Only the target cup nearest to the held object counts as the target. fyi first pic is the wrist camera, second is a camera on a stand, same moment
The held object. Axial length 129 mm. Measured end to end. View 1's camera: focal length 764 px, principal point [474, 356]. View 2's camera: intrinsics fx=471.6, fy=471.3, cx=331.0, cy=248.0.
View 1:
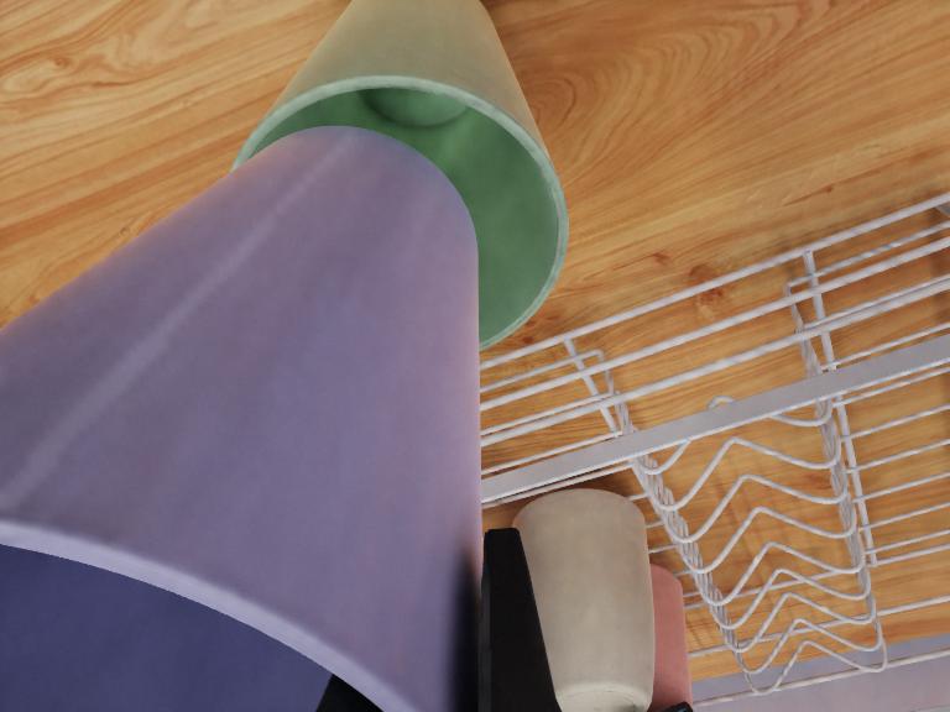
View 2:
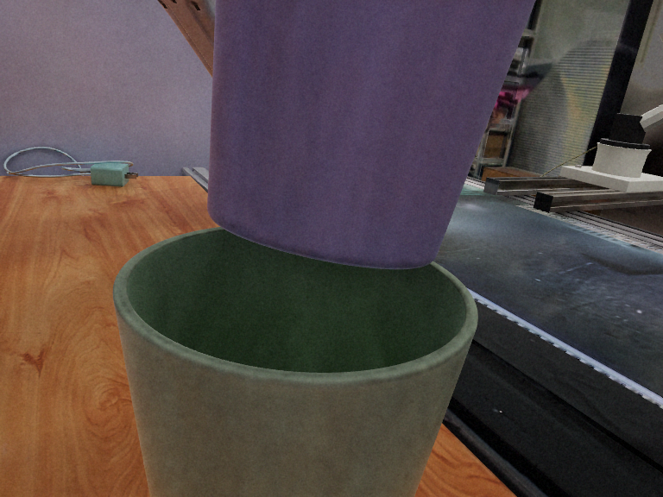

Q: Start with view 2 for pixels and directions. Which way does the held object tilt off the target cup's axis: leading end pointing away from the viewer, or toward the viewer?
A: Toward
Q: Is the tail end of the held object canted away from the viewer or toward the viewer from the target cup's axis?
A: Away
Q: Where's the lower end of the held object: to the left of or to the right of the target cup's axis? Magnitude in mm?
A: 4.2 mm right
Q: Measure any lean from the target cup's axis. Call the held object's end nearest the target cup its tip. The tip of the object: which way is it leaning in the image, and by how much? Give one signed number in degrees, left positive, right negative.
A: 6.0°
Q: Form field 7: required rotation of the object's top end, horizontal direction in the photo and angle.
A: Left, 6.0°
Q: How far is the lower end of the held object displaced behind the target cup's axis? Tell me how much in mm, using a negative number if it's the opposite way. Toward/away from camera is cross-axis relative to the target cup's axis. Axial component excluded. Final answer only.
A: 10.0
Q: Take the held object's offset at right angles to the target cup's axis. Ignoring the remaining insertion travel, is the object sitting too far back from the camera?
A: Yes.
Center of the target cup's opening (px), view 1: [397, 242]
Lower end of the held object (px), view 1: [355, 244]
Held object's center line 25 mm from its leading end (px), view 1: [329, 297]
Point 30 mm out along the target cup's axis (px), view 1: [389, 316]
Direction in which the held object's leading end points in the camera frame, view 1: [0.10, -0.58, 0.81]
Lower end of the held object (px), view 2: [321, 235]
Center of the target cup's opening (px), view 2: [301, 276]
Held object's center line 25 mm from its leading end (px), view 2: [341, 142]
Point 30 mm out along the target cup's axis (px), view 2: [312, 158]
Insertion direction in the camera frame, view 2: [-0.10, 0.94, 0.34]
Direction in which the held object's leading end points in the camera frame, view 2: [-0.21, 0.96, 0.21]
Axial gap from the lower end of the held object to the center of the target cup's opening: 8.0 mm
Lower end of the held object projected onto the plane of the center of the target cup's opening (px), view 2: [318, 263]
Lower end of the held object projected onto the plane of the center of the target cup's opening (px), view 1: [358, 226]
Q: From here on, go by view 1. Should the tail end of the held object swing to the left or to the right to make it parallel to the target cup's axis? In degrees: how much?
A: 7.7° right
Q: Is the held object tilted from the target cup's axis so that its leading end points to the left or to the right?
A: Right
